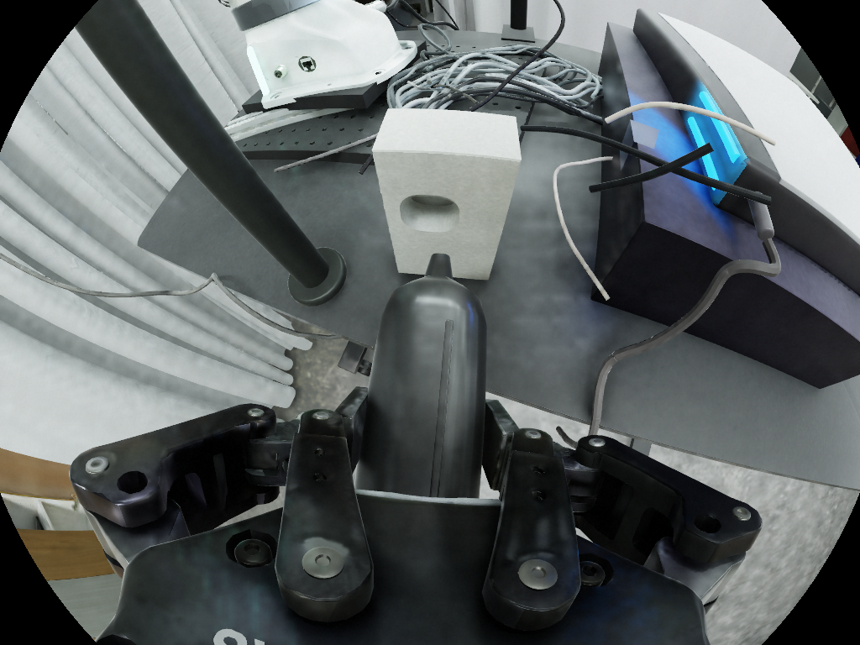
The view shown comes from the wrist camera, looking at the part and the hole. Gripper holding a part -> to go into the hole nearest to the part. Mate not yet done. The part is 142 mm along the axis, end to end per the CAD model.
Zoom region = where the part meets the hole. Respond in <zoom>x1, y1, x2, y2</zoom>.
<zoom>280, 150, 610, 480</zoom>
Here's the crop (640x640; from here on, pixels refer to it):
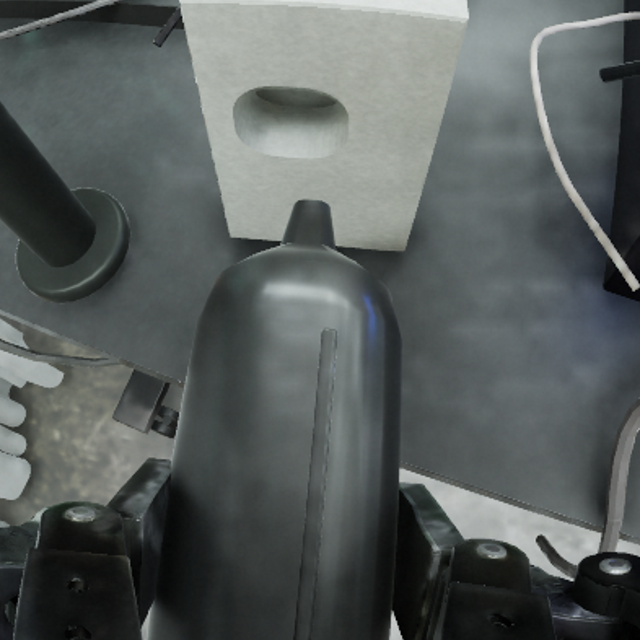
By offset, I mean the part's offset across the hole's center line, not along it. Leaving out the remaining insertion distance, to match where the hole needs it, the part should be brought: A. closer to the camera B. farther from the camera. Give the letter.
B
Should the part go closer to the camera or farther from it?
Farther
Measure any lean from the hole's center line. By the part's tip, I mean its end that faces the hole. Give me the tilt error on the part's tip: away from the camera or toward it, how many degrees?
Away from the camera, 3°
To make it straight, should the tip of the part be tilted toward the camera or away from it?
The tip should be tilted 3° toward the camera.
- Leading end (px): (311, 209)
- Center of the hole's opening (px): (290, 124)
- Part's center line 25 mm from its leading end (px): (303, 298)
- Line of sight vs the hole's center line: 50°
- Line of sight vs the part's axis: 55°
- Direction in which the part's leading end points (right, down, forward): [0.09, -0.91, 0.39]
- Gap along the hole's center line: 29.0 mm
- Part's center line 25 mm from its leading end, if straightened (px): (301, 300)
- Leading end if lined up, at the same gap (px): (278, 211)
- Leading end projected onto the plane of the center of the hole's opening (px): (321, 122)
